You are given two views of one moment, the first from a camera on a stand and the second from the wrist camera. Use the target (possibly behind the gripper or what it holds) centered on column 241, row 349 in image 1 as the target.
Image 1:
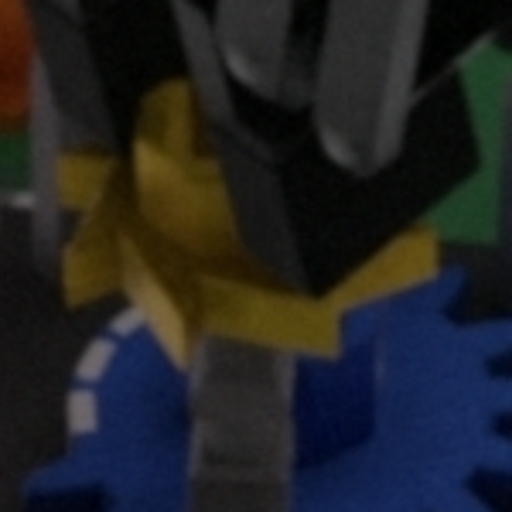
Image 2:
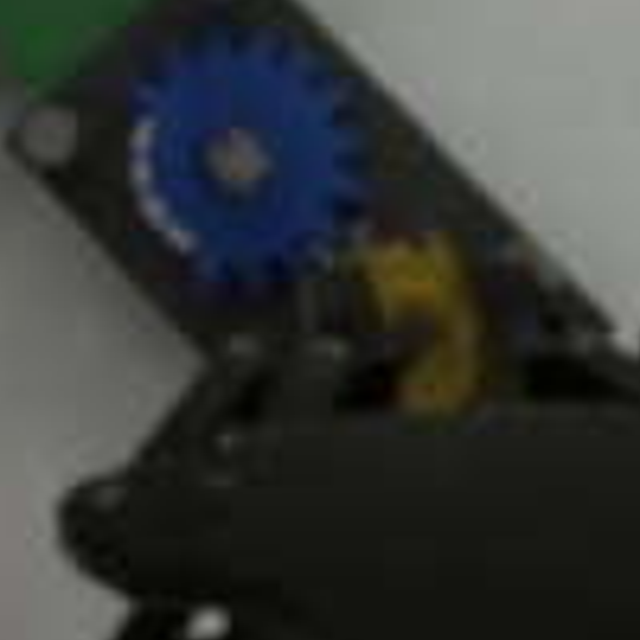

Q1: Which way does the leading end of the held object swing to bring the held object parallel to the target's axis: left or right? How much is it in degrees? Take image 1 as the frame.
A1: Left, 2.7°
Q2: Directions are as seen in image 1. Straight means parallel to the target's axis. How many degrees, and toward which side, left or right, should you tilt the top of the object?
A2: 2.7 degrees, right
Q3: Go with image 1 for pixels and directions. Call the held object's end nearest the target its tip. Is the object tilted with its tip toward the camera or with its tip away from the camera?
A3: It's tilted 2.1° with its tip away from the camera.
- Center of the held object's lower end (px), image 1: (247, 242)
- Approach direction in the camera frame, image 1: [-0.08, 0.79, 0.60]
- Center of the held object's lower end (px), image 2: (406, 329)
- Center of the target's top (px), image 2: (393, 321)
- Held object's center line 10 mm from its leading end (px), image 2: (417, 344)
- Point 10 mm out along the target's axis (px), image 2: (404, 331)
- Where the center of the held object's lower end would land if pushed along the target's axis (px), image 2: (394, 318)
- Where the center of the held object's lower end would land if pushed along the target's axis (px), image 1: (246, 348)
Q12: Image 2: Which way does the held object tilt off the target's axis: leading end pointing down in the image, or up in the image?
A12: Up
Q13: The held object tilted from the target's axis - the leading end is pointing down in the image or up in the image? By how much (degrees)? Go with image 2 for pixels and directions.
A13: Up, 3.5°
